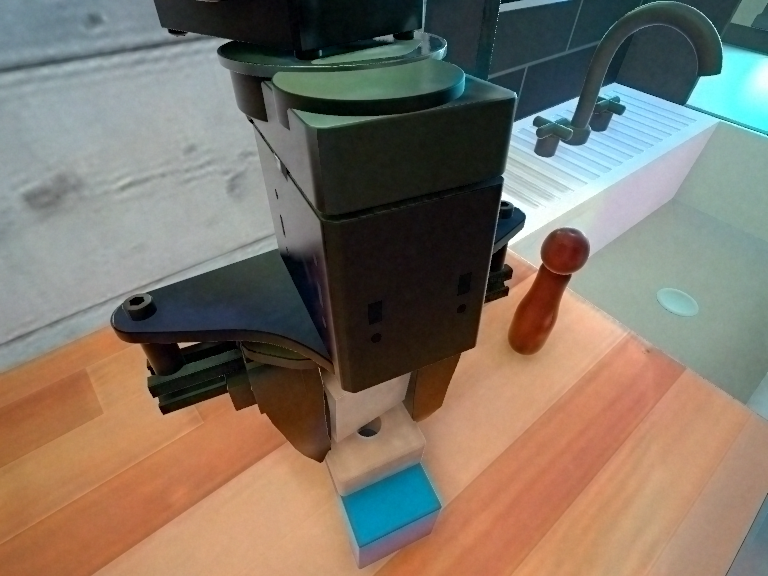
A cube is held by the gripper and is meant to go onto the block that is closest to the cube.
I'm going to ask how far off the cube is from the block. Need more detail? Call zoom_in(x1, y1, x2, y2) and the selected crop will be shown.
zoom_in(200, 266, 510, 576)
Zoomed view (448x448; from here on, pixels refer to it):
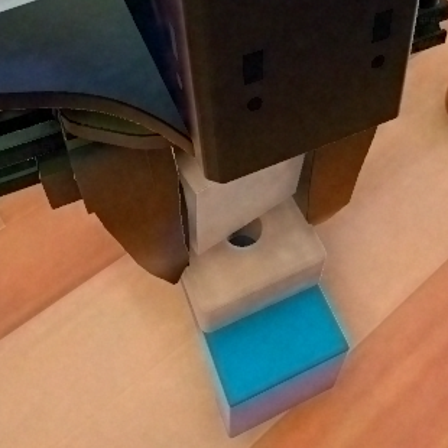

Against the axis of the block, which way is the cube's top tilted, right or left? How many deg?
Right, 2°

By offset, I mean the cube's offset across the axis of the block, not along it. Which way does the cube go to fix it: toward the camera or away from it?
Toward the camera, 10.8 mm.

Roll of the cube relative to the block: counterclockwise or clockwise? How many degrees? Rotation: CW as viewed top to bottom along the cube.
Counterclockwise, 11°

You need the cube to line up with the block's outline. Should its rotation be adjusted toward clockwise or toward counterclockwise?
It should be adjusted toward clockwise.

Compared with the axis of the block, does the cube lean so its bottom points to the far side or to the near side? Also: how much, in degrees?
Far side, 4°

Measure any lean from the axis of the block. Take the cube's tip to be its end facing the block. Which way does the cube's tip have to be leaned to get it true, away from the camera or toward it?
Toward
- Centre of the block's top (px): (241, 224)
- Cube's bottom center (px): (220, 169)
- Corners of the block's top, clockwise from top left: (156, 194), (274, 151), (331, 256), (200, 314)
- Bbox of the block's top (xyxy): [156, 151, 331, 314]
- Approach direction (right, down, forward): [-0.04, 0.70, 0.71]
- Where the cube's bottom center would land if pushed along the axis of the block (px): (220, 182)
